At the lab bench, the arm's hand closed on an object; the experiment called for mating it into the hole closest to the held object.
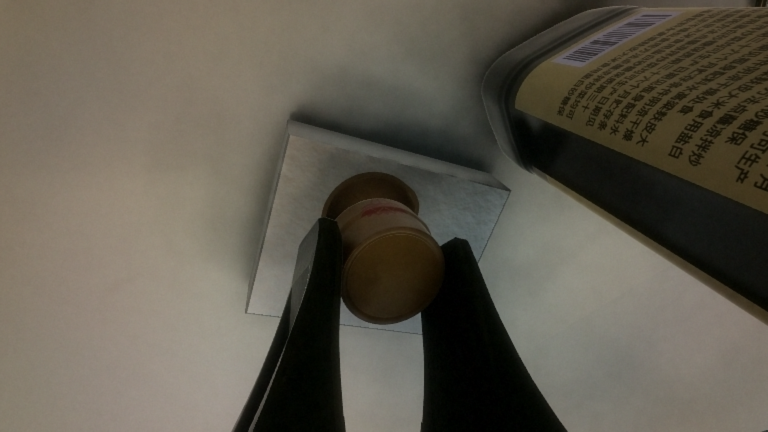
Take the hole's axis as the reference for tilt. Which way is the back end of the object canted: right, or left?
It's canted right.

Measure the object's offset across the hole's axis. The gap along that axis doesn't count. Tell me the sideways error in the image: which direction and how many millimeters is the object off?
Left, 2.7 mm

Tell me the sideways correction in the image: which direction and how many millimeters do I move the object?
Right, 2.7 mm

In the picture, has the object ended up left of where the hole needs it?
Yes

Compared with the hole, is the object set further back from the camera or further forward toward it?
Further forward
